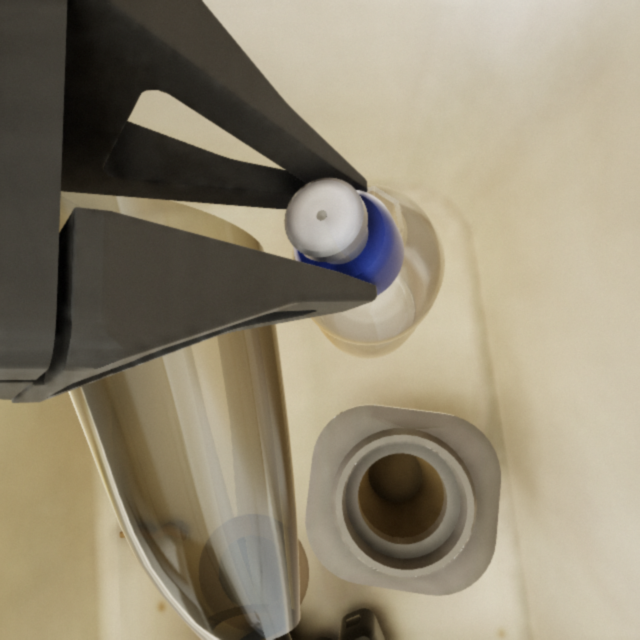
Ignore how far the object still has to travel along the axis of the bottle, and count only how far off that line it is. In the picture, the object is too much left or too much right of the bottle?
Too much left

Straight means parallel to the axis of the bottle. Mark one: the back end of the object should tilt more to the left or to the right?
right

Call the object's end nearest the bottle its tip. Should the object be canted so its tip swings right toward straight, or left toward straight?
Left

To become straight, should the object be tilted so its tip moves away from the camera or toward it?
It should be tilted so its tip moves away from the camera.

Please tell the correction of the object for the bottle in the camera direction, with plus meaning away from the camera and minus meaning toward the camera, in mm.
+10.0 mm
